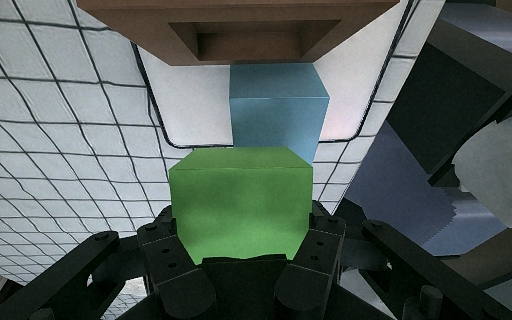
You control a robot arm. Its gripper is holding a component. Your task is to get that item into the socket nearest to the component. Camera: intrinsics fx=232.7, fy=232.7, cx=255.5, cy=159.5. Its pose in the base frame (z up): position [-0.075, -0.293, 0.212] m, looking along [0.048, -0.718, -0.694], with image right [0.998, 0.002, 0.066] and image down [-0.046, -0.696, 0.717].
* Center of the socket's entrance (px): (252, 45)
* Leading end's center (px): (242, 154)
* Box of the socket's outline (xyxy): [166, 19, 342, 61]
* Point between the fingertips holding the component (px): (243, 208)
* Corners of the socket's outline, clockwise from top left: (166, 22), (342, 19), (300, 58), (199, 61)
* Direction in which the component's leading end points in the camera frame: [-0.02, -0.98, -0.20]
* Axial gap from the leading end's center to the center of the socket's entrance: 64 mm
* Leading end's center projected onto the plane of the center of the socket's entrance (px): (236, 45)

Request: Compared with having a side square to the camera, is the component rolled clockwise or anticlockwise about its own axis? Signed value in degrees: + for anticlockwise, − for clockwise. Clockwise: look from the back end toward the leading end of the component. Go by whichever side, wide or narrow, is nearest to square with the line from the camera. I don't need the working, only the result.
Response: +0.2

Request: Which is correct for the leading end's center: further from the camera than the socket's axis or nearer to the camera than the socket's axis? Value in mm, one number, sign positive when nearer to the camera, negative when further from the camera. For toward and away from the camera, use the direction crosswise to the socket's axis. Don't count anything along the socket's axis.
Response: +1

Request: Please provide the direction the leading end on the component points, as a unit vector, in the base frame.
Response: [0.02, 0.82, -0.57]

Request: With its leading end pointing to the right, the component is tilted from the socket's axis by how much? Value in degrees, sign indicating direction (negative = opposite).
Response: +1.1

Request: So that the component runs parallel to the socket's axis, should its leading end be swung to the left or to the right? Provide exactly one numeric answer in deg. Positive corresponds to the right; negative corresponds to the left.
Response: -1.1

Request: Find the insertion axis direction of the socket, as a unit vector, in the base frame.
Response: [0.00, 0.83, -0.56]

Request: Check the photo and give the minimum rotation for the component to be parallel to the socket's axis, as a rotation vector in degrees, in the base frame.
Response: [0, 1, 1]

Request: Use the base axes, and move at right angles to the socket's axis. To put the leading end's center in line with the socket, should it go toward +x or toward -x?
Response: +x
